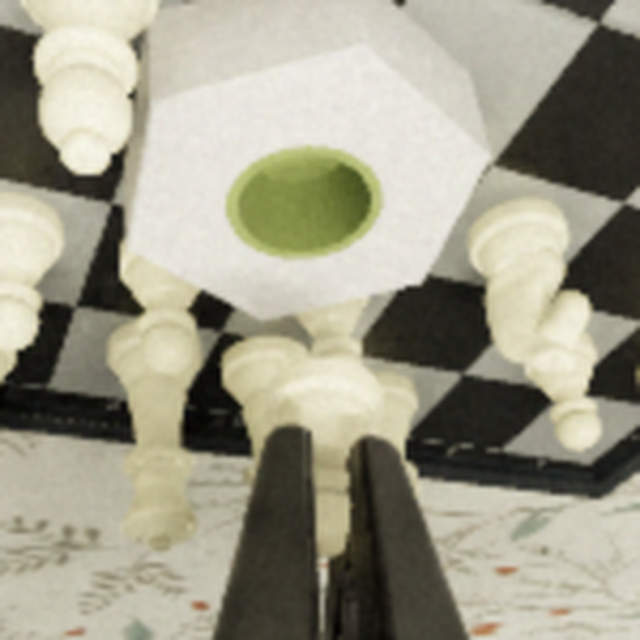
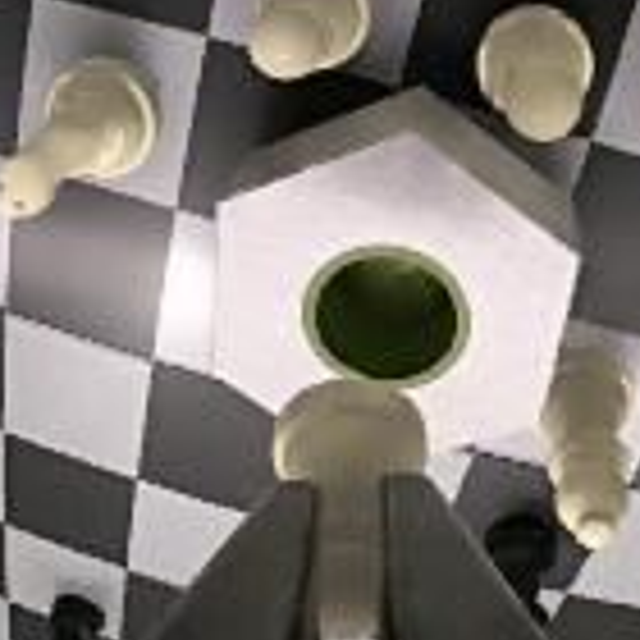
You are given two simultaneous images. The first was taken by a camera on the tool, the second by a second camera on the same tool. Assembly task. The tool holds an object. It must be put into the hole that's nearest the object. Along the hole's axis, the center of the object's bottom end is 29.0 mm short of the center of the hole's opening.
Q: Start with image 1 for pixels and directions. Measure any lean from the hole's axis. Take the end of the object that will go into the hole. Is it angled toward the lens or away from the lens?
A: Away from the lens
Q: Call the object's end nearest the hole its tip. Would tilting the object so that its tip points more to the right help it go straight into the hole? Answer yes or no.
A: no
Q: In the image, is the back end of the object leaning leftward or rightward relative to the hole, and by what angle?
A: Leftward, 6.0°
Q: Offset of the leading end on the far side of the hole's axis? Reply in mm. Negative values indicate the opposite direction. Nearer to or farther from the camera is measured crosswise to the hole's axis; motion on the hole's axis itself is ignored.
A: +4.1
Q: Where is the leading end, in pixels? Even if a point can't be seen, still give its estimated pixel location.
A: (324, 395)
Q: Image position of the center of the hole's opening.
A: (305, 206)
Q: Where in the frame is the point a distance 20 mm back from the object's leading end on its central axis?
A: (323, 523)
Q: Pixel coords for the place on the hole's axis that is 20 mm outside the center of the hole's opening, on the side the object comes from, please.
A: (320, 319)
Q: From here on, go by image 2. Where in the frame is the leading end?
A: (350, 432)
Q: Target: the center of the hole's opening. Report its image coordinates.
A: (385, 321)
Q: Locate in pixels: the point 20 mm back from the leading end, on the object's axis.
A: (348, 595)
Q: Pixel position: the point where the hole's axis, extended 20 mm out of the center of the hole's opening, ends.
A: (365, 413)
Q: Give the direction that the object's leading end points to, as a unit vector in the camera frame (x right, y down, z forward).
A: [0.01, -0.46, 0.89]
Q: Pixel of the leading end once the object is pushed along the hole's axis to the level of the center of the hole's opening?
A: (383, 292)
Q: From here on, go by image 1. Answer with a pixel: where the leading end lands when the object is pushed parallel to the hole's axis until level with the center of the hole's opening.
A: (302, 227)
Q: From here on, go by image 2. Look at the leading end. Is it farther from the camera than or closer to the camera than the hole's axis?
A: Closer
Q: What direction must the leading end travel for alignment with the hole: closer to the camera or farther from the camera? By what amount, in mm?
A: Farther, 4.1 mm
